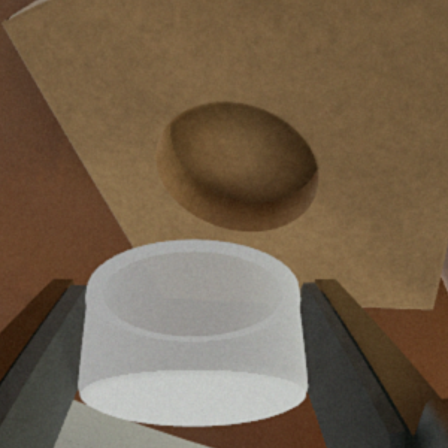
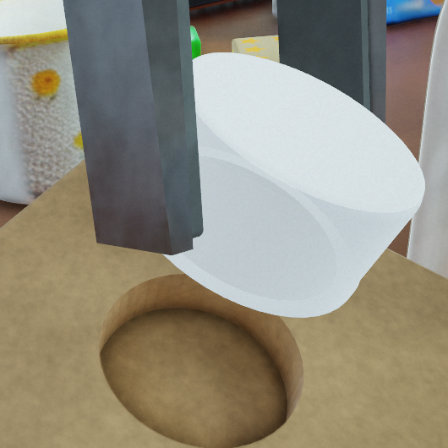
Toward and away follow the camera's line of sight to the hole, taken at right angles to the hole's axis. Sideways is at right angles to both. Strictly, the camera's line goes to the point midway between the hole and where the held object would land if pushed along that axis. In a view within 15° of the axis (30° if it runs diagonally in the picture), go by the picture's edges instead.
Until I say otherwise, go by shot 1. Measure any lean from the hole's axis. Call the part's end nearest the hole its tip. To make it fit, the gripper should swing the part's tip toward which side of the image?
Right
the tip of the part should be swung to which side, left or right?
right
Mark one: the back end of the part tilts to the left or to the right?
right
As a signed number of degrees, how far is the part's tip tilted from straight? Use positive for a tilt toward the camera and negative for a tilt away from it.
+2°
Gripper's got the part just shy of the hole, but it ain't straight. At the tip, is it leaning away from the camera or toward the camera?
Toward
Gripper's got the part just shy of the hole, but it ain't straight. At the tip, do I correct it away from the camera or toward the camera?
Away
